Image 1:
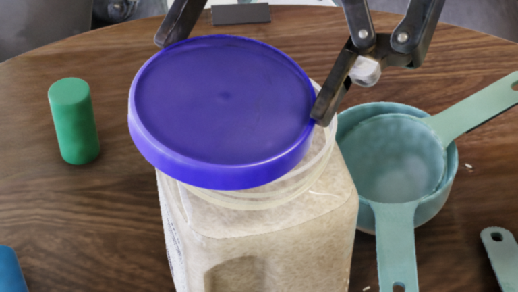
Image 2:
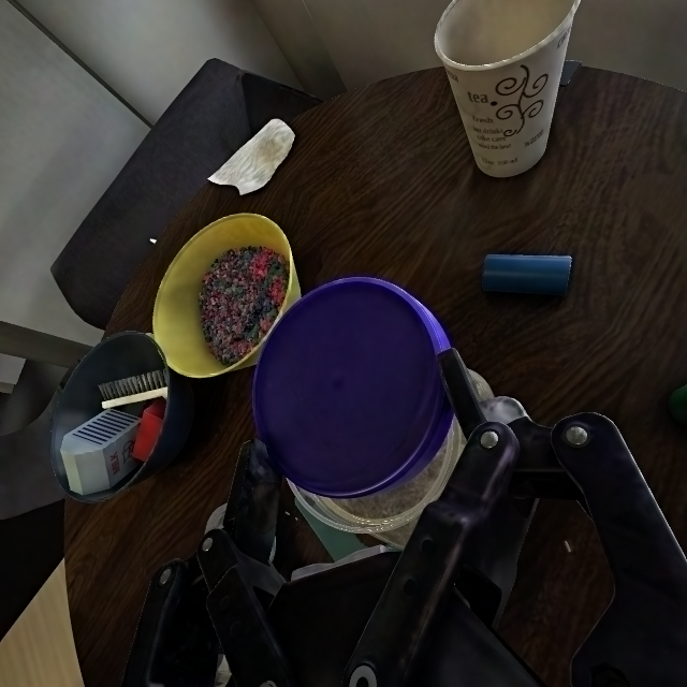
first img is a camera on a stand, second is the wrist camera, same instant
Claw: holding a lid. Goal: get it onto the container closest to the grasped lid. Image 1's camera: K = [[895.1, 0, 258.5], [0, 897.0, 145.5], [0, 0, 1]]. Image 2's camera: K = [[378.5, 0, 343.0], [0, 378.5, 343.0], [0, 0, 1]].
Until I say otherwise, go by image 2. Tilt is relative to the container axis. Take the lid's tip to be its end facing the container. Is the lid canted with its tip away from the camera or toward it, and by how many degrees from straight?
Tip toward the camera, 4°
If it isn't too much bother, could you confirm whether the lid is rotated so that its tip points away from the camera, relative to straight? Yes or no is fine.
No
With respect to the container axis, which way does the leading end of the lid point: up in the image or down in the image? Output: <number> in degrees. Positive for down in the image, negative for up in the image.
-4
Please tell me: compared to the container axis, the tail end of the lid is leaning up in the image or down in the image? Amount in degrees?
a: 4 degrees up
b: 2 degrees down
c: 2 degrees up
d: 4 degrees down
d
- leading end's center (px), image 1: [222, 118]
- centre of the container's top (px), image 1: [252, 118]
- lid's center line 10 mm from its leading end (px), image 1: [223, 104]
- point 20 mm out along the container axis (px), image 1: [252, 90]
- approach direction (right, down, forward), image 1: [0.00, 0.69, 0.73]
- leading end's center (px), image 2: [353, 385]
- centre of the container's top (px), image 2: [356, 427]
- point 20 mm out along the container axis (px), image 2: [338, 423]
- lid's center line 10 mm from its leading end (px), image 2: [342, 381]
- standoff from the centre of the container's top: 10 mm
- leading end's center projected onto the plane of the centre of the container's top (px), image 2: [361, 389]
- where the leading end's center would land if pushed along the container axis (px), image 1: [222, 131]
